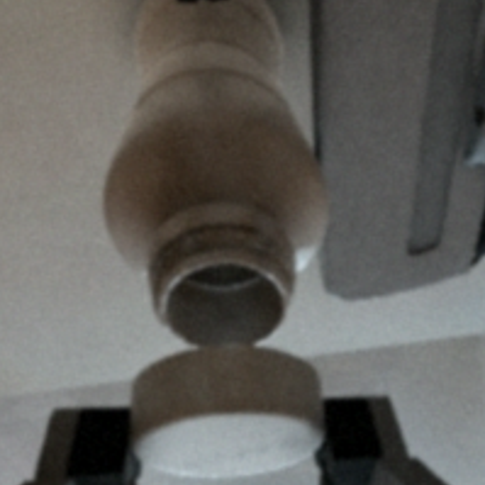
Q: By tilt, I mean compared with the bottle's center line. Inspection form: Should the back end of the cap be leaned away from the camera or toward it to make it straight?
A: The back end should be leaned 12° toward the camera.
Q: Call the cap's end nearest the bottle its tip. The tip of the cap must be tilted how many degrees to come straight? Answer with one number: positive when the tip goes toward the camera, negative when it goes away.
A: -12°
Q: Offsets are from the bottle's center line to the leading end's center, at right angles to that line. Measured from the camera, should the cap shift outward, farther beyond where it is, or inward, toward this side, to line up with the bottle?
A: Outward
